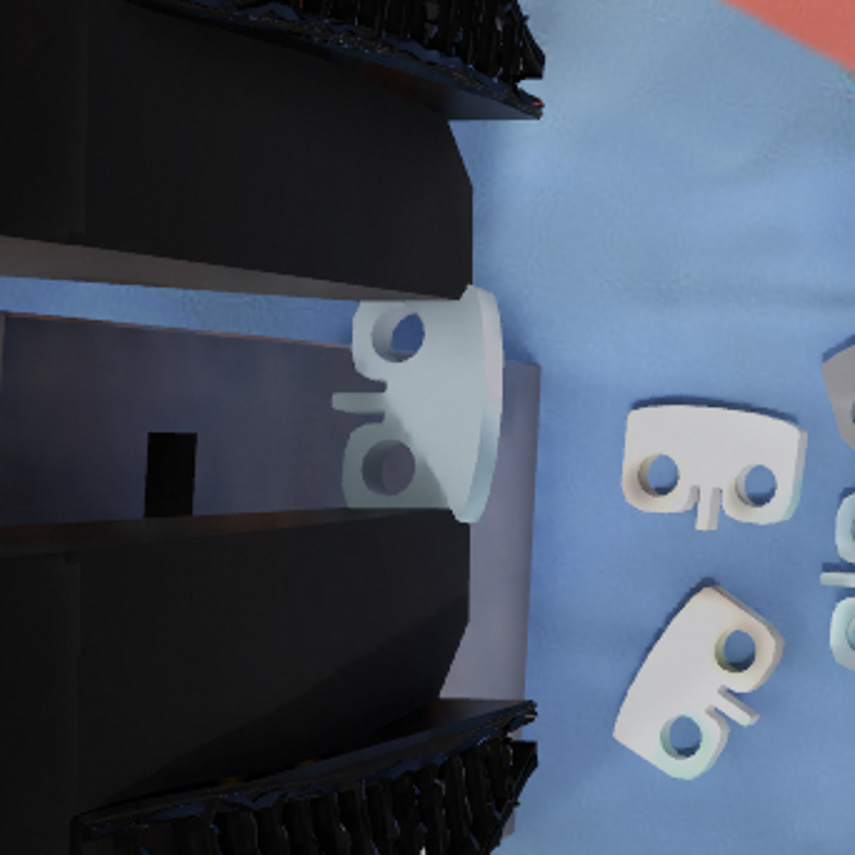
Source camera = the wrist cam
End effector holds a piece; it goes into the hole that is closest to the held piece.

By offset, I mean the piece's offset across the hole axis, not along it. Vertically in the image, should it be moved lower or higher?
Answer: Lower

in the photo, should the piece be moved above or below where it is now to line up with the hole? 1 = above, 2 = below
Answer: 2

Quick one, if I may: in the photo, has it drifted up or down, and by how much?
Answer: Up, 13.6 mm

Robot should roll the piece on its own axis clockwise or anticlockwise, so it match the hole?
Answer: anticlockwise

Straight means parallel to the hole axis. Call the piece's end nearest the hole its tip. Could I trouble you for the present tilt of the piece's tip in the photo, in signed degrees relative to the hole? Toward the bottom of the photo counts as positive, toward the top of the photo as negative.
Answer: +2°

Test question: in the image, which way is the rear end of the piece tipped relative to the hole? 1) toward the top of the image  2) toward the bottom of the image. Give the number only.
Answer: 1

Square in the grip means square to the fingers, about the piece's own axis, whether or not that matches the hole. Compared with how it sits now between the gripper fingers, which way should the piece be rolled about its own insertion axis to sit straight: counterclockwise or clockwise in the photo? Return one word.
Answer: counterclockwise

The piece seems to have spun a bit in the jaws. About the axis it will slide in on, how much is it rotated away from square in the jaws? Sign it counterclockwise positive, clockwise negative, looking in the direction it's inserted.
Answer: -7°

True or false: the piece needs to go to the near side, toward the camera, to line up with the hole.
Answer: True

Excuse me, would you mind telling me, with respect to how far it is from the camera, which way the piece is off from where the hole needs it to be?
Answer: Too far from the camera

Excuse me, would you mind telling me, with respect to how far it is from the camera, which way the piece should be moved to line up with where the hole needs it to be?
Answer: Nearer the camera
